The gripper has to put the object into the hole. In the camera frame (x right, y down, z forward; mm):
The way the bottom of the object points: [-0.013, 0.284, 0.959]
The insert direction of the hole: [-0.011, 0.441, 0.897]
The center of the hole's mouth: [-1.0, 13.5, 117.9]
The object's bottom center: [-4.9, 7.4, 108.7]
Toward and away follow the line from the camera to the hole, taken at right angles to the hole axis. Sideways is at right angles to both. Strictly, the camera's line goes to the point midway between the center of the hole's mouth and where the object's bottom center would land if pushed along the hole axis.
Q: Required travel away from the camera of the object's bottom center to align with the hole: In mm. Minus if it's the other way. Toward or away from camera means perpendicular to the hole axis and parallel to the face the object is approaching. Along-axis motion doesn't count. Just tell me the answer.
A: -1.6
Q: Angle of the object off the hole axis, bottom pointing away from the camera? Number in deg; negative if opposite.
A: 9.7
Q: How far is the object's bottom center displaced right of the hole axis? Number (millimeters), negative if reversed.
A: -3.9
